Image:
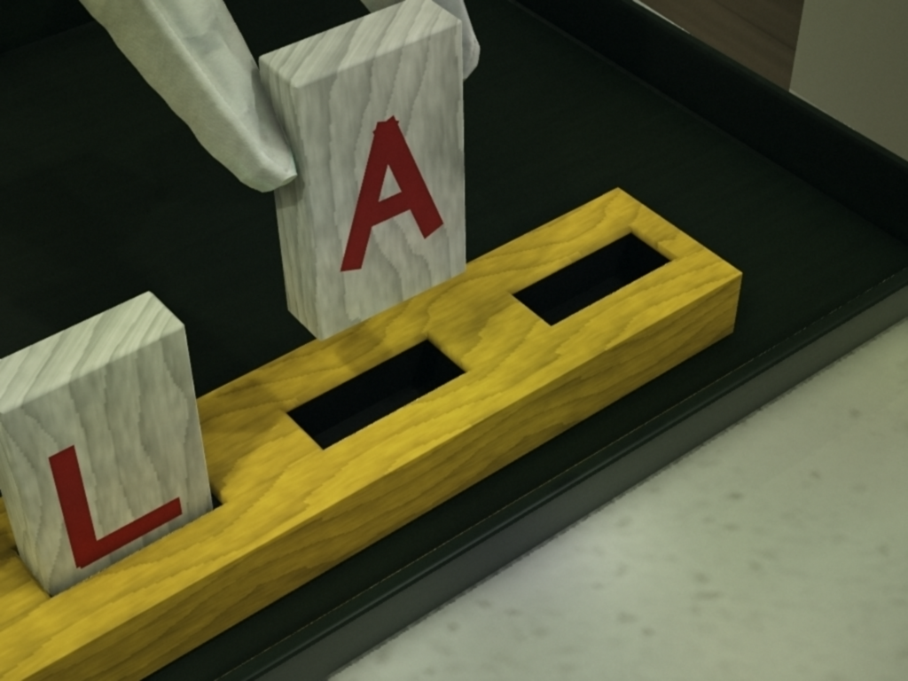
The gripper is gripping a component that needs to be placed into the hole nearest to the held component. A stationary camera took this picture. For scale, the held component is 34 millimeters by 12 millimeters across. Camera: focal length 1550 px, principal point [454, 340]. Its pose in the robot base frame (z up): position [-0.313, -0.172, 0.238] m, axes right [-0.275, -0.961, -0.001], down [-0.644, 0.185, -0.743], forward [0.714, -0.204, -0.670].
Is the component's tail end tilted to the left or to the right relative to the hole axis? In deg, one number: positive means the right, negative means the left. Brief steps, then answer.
Lower end at [378, 291]
50 mm back along its center line: [363, 67]
If it were straight, that would be at [368, 67]
The difference has a component of 5.0 px to the left
At about 5.89 px/mm, that's 5.0 / 5.89 = 0.8 mm
Its tail end leans asin(0.8 / 50) = 1° that way, so its lower end points to the right
=> -1

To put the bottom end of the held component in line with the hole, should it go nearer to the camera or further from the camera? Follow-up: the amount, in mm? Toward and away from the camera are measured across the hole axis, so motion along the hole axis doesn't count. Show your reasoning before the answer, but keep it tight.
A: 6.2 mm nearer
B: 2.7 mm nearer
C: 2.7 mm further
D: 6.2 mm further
Lower end at [378, 291], hole at [376, 388]
Gap along the axis ≈ 22.9 mm
Pushed straight in, it lands at [382, 378]
Its miss has a component of 9.3 px further from the camera
Scale that way ≈ 3.43 px/mm
Offset = 9.3 / 3.43 = 2.7 mm
=> B

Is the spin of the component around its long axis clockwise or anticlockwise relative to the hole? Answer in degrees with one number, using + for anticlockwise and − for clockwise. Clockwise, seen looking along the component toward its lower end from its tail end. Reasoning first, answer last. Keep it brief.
Across its lower end, its midline runs from [303, 327] to [450, 257]
Matched to the hole, that would run from [304, 329] to [448, 256]
So it's rolled about 2° clockwise
=> -2

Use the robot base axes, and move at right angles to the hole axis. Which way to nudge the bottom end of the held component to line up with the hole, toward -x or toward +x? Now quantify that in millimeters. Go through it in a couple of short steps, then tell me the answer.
Move to the right ≈ -1.1 mm, along [-0.21, -0.98, 0.00]
Move further from the camera ≈ -2.7 mm, along [0.98, -0.21, 0.00]
x: -1.1 × -0.21 + -2.7 × 0.98 = -2.4 mm
=> -x, 2.4 mm

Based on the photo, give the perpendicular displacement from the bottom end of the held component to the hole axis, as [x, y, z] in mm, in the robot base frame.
[-2.4, 1.7, 0.0]

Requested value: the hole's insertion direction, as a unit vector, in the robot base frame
[0.00, 0.00, -1.00]

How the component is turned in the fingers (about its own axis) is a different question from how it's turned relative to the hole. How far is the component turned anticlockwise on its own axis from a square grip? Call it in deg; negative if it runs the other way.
0

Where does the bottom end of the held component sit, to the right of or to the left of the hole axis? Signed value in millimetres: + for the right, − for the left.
1.1

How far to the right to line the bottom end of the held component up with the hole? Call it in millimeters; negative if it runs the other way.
-1.1

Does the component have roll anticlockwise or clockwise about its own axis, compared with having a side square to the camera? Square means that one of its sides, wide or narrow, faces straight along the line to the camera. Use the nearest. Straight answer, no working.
Anticlockwise

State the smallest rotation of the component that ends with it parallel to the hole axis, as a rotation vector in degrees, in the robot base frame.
[1, 0, 0]

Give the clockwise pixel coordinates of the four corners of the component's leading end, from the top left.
[286, 311], [432, 242], [468, 273], [320, 344]

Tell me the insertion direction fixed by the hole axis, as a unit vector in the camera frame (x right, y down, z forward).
[0.00, 0.74, 0.67]
